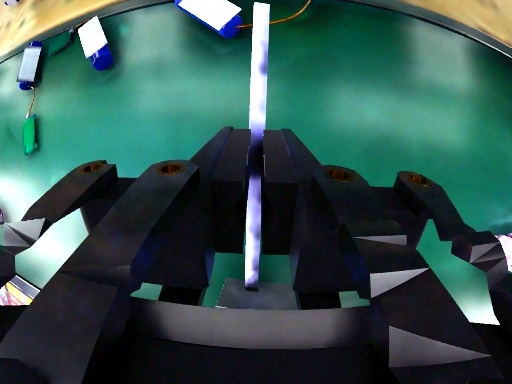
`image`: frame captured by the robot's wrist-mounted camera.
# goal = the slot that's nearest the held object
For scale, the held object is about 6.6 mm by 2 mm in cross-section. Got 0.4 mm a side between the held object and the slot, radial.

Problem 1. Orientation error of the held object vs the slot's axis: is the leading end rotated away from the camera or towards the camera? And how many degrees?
4° towards
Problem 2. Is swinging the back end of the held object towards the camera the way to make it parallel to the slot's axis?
yes
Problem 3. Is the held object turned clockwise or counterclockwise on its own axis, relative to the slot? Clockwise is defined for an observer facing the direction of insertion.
counterclockwise
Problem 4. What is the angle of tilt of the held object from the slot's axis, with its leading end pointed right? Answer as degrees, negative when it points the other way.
0
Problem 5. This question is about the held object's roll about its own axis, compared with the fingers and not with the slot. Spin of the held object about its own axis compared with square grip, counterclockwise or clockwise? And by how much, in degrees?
Hard to tell from this view: probably between 4° clockwise and 25° counterclockwise. I'd look again from closer, or from another side.
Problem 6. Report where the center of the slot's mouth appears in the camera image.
(251, 289)
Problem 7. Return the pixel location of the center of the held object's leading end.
(251, 285)
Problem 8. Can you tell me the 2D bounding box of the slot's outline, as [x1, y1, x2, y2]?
[244, 286, 258, 291]
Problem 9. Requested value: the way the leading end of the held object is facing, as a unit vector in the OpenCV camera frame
[-0.04, 0.95, 0.30]
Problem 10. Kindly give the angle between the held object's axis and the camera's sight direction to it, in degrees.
51
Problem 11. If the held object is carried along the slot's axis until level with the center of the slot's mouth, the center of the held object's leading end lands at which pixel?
(251, 289)
